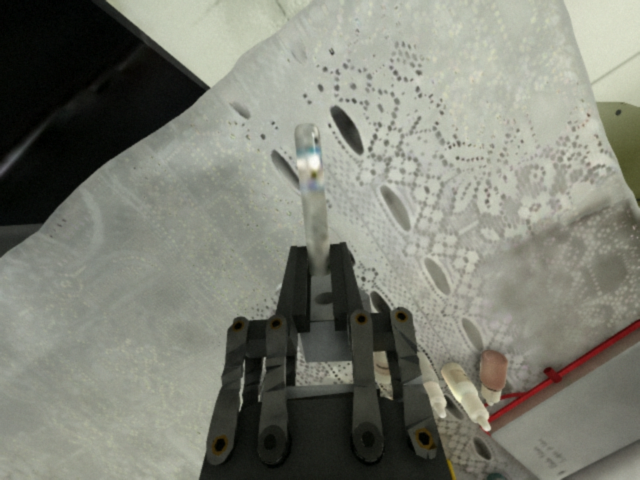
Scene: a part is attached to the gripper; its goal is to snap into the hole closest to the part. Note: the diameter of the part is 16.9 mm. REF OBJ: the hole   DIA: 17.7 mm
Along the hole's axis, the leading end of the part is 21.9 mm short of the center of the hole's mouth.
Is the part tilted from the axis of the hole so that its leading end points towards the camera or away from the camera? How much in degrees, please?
away, 4 degrees
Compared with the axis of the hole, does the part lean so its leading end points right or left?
left
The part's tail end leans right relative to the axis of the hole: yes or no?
yes
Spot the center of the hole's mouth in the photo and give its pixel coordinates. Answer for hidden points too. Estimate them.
[326, 298]
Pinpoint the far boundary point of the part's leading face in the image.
[319, 266]
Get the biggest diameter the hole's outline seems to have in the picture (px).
23 px
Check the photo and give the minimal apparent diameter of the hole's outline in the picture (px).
12 px
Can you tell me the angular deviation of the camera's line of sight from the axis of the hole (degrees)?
61 degrees
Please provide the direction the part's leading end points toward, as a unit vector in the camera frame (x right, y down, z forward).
[0.09, 0.94, 0.33]
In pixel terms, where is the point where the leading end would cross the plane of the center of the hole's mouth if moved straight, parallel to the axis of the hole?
[325, 297]
